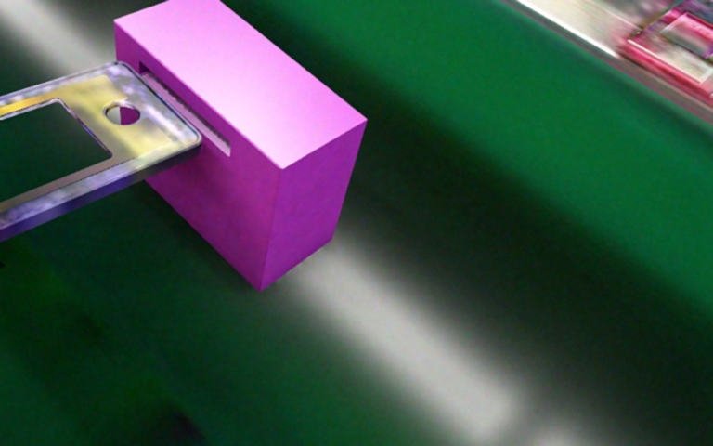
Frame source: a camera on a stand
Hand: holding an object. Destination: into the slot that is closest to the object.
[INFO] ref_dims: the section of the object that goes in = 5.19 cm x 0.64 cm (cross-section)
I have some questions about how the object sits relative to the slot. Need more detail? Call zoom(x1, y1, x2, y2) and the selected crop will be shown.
zoom(0, 0, 350, 350)
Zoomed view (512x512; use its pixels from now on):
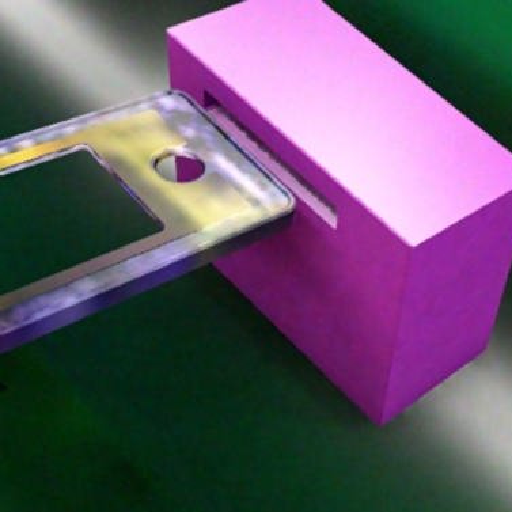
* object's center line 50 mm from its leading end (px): (47, 223)
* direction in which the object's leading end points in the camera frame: [0.68, -0.42, 0.60]
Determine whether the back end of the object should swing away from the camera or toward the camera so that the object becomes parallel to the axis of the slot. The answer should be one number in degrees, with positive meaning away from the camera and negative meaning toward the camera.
1
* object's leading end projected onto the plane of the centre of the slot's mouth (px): (258, 143)
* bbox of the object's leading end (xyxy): [183, 86, 301, 220]
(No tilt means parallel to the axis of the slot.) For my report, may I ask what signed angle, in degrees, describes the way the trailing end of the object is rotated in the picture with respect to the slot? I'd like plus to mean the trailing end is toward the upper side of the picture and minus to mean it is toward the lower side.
+3°
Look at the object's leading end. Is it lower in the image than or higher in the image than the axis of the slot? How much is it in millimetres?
higher, 4 mm
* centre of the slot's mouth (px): (268, 157)
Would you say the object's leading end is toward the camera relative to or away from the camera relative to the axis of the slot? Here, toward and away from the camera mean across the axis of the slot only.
away
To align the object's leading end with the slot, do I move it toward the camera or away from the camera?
toward
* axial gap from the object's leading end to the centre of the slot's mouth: 6 mm
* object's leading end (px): (239, 151)
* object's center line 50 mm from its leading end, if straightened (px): (53, 236)
